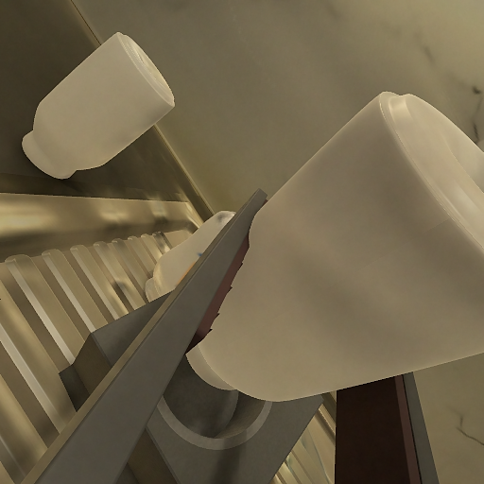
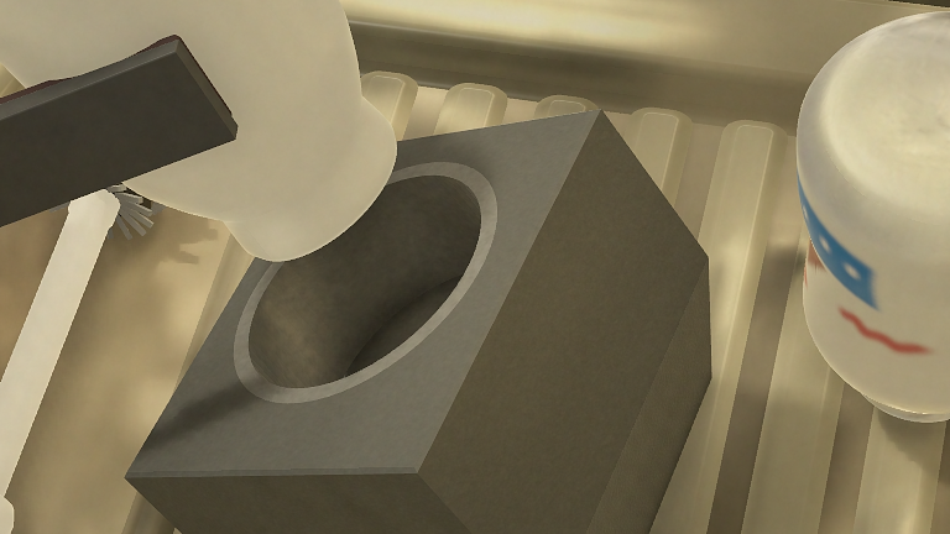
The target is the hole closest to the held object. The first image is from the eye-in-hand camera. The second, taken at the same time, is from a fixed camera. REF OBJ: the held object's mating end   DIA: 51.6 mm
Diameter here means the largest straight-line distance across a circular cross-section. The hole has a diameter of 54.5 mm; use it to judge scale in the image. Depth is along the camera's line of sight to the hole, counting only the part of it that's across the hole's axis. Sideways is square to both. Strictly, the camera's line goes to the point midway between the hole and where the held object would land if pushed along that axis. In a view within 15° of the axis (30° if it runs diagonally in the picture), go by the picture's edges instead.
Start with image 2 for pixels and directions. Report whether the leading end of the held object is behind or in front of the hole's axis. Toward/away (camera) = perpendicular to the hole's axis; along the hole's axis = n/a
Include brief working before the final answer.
Image 2: leading end at [322, 191], hole at [362, 278]
Image 1: leading end at [224, 340], hole at [218, 365]
Let g be the gap along the axis, d the offset away from image 2's camera, and s the offset to the right in image 2
s ≈ 5.1 mm
In image 2 it looks 17.8 mm out along the axis: 0.86 g + 0.51 d = 17.8
In image 1 it looks 6.2 mm out along the axis: 0.52 g - 0.76 d + 0.39 s = 6.2
Solving: g = 17.1 mm, d = 6.1 mm
So: behind

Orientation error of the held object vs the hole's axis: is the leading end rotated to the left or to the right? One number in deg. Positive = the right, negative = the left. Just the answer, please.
+2

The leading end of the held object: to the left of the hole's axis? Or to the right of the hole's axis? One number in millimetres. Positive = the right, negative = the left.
+5.1

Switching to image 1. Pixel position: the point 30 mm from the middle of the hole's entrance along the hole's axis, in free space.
[255, 344]

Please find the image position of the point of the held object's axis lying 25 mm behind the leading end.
[258, 320]

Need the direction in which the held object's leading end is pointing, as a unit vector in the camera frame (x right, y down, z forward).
[-0.52, 0.51, 0.68]

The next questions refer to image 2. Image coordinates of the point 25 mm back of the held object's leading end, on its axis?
[242, 103]

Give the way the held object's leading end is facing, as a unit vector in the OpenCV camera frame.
[0.55, 0.64, 0.54]

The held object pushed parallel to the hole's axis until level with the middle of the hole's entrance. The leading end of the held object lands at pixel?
[372, 249]

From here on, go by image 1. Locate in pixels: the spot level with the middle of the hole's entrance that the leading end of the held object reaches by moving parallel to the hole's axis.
[205, 353]

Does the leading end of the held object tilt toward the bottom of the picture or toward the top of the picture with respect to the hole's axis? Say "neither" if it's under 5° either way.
neither
